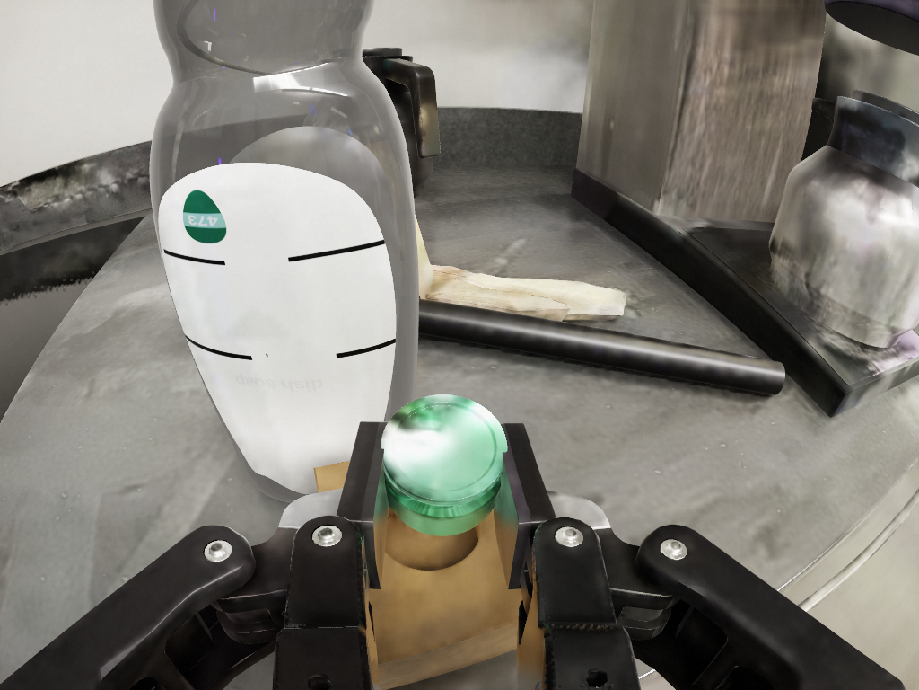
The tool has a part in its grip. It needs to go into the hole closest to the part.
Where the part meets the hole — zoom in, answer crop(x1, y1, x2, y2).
crop(290, 370, 570, 650)
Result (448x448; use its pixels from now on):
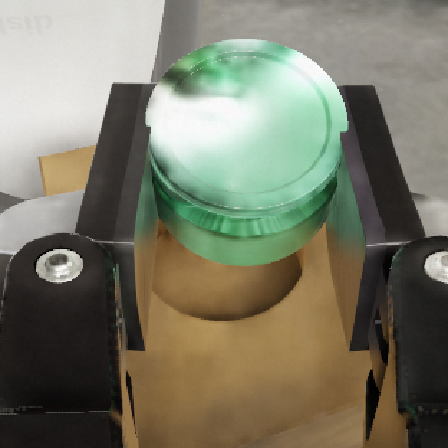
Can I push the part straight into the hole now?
Not yet. Tilt the part's tail end 10° further from the camera, pivoting on its leading end. Shift the part 3.8 mm to the left and 2.5 mm further from the camera. Then push it straight in.
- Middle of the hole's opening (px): [221, 246]
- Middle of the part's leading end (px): [242, 181]
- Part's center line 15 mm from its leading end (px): [244, 135]
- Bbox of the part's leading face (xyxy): [151, 105, 333, 266]
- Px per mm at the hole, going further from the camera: 4.3
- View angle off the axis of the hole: 32°
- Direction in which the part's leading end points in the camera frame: [-0.05, 0.70, 0.71]
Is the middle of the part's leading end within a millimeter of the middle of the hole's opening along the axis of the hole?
No
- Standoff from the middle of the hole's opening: 24.6 mm
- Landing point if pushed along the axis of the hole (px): [241, 257]
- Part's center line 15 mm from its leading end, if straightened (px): [243, 122]
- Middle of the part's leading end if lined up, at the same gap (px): [219, 169]
